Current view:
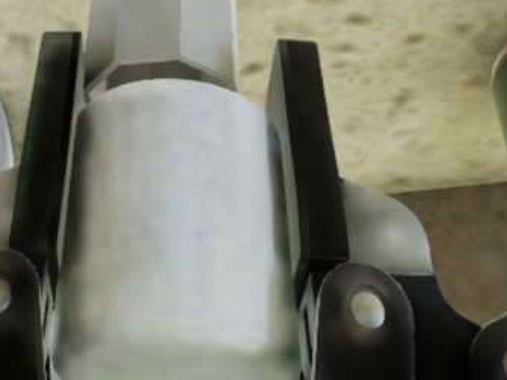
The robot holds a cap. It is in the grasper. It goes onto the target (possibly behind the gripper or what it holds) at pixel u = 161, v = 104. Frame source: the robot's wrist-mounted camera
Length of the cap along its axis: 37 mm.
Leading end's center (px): (175, 132)
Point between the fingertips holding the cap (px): (176, 64)
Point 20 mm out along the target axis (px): (158, 215)
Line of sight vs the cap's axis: 59°
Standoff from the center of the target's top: 8 mm
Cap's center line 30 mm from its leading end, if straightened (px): (172, 327)
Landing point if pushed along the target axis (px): (175, 93)

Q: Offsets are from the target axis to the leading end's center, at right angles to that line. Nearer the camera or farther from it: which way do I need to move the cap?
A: Farther from it.

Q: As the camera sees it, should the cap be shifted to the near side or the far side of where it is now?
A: the far side
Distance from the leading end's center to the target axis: 4 mm
